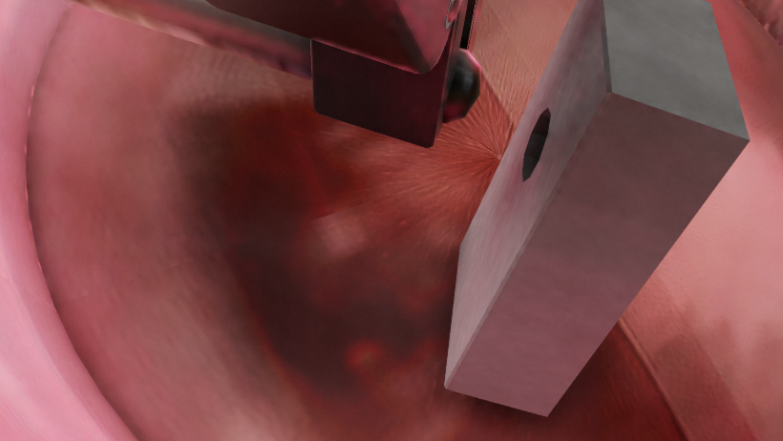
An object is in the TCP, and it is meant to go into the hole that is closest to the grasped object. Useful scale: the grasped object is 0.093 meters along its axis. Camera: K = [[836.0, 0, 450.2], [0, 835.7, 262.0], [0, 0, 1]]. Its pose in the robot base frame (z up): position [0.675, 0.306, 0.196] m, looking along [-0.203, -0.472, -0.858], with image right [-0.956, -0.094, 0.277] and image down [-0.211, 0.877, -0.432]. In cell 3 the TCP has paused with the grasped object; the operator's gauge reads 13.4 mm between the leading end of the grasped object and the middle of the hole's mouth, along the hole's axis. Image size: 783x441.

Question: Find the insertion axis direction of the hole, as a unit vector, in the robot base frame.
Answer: [-1.00, 0.08, 0.00]
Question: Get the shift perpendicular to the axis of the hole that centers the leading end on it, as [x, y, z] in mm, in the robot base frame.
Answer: [0.0, 0.1, -8.0]
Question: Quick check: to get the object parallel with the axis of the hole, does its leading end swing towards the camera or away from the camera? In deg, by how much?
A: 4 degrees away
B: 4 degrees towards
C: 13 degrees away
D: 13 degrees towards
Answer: C
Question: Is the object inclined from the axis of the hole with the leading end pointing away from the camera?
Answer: No
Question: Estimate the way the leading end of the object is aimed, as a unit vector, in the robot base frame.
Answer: [-0.96, 0.21, 0.17]
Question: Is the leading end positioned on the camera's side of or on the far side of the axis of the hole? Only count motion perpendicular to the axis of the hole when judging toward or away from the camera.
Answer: Camera's side
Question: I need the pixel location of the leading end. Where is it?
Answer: (479, 94)
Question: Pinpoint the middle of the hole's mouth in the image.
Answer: (535, 145)
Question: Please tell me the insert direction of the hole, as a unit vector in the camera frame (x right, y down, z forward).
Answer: [0.94, 0.28, 0.16]
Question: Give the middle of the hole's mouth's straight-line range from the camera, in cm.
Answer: 15.5 cm
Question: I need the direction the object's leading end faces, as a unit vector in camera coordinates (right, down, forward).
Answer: [0.95, 0.32, -0.06]
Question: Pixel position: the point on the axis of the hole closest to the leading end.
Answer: (466, 122)
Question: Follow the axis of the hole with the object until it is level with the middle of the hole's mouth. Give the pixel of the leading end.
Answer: (552, 119)
